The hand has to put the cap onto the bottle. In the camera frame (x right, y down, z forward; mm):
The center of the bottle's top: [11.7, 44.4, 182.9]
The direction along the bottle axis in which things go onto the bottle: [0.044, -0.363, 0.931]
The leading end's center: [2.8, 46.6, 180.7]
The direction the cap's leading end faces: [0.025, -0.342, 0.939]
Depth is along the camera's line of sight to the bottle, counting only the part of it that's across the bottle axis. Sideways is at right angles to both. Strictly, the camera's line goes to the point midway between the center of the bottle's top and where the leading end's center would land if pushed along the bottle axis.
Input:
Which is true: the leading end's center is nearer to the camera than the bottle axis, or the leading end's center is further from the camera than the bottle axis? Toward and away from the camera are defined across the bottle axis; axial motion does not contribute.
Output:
further
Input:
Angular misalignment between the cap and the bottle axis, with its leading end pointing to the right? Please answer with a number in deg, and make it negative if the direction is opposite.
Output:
-1
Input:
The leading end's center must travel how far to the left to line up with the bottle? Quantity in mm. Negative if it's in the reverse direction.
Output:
-8.8
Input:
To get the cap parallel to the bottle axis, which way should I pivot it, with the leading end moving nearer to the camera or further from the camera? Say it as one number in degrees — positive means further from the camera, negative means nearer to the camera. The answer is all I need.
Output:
-1
